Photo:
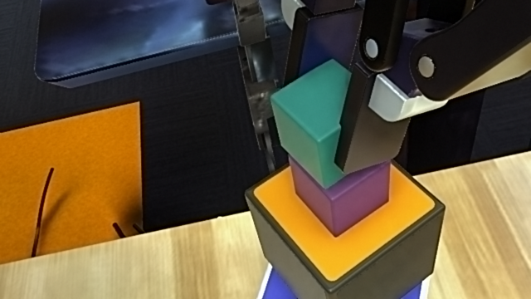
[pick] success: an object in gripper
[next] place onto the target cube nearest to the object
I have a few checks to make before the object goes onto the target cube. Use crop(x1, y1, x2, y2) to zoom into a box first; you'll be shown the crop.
crop(220, 20, 430, 230)
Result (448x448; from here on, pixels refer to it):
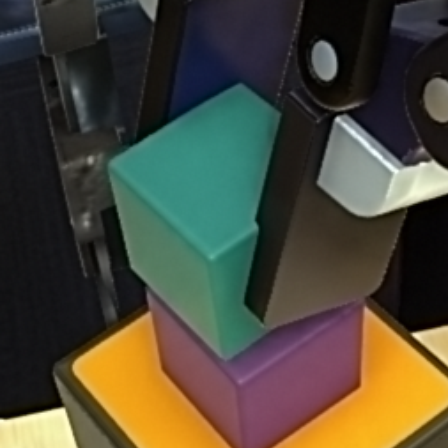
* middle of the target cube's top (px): (252, 291)
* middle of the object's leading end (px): (238, 271)
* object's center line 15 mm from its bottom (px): (230, 209)
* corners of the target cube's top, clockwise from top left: (141, 283), (265, 206), (368, 299), (238, 386)
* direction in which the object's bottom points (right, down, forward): [0.17, 0.61, 0.77]
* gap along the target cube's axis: 1.3 mm
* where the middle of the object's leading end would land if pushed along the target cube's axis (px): (238, 276)
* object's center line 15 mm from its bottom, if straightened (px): (232, 209)
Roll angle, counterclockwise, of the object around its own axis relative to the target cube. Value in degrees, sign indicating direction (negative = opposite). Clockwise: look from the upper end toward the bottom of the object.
1.2
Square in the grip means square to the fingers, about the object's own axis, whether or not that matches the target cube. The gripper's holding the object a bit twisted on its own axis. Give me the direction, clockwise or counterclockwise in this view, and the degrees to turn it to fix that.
Clockwise, 5.8°
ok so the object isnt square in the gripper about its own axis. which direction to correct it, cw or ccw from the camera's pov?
cw
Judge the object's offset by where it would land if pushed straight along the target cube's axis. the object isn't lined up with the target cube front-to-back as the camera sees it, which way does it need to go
forward, toward the camera
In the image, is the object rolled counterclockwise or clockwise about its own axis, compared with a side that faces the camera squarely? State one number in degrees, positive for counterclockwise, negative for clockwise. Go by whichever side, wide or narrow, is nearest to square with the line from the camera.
33.3
